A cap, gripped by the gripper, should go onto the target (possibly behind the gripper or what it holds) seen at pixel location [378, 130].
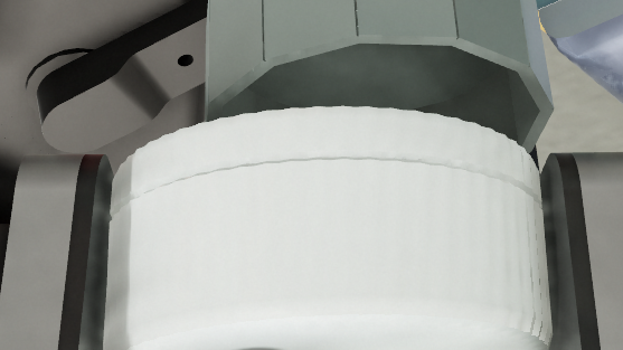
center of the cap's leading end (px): (328, 184)
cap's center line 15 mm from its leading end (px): (331, 340)
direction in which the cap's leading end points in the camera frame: [-0.05, -0.90, 0.43]
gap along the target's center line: 6.0 mm
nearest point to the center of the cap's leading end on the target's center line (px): (381, 184)
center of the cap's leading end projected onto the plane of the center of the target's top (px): (325, 130)
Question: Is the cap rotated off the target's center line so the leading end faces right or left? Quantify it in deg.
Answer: right, 1°
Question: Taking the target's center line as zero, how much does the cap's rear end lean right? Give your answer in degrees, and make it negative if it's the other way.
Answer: -1
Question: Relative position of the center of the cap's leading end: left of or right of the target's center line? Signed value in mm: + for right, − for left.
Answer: -5.2
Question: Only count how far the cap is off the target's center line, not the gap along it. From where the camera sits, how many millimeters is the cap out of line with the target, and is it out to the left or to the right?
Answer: 5.2 mm, to the left
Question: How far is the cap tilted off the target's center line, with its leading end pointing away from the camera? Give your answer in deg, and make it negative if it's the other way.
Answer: -7
